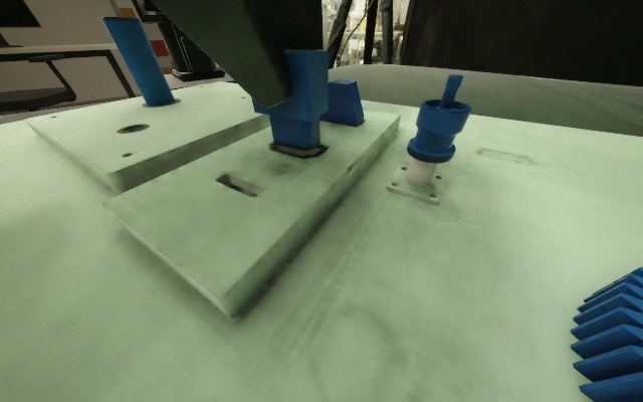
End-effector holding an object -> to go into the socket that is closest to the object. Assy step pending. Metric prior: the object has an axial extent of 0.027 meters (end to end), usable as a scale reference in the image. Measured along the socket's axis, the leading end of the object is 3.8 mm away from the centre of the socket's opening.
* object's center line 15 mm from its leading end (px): (290, 97)
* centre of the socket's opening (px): (296, 147)
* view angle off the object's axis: 66°

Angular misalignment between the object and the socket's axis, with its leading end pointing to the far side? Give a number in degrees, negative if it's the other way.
0
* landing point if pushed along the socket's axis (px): (296, 152)
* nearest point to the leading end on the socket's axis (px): (295, 138)

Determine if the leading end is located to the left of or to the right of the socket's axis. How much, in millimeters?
0 mm
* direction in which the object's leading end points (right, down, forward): [0.02, 0.76, 0.65]

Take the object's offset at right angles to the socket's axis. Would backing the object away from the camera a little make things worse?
No
